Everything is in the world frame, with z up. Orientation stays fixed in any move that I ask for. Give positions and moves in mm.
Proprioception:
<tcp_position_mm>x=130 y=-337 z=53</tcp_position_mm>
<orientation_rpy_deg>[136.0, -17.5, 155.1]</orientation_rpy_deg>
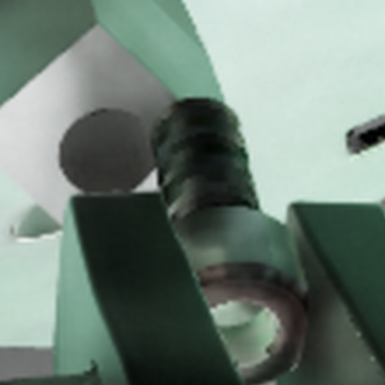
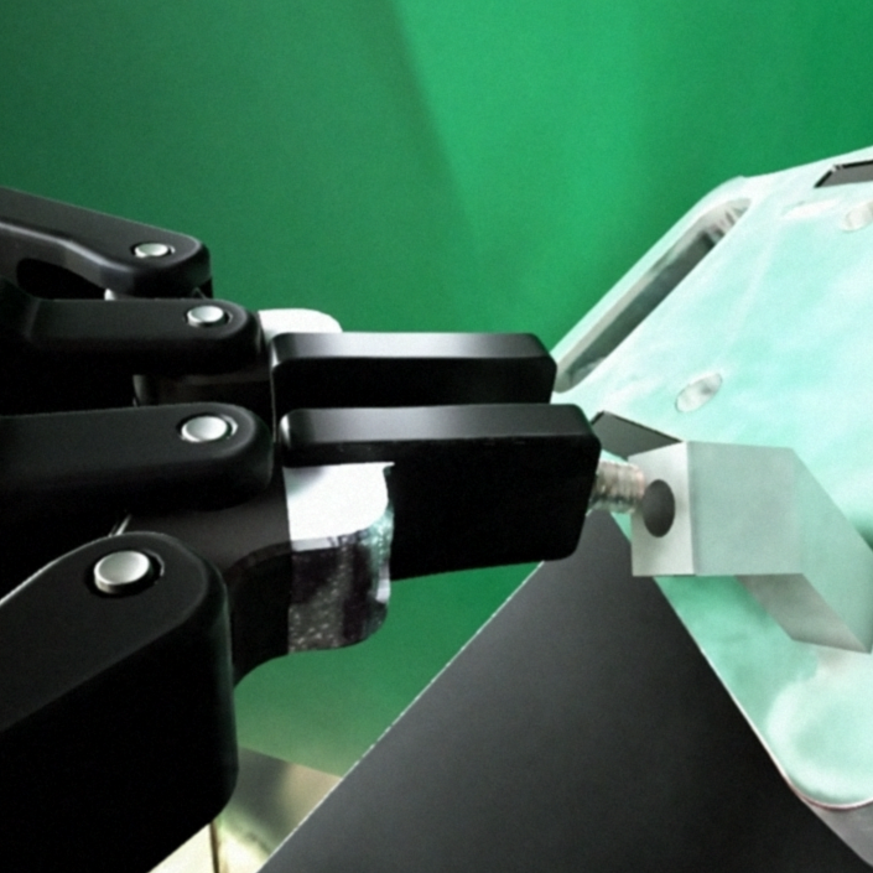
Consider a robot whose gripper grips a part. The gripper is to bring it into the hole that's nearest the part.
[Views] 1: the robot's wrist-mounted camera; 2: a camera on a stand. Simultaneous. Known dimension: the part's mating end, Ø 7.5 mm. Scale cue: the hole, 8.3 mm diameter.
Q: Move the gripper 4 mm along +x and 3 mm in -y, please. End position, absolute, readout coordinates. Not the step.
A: x=134 y=-340 z=53
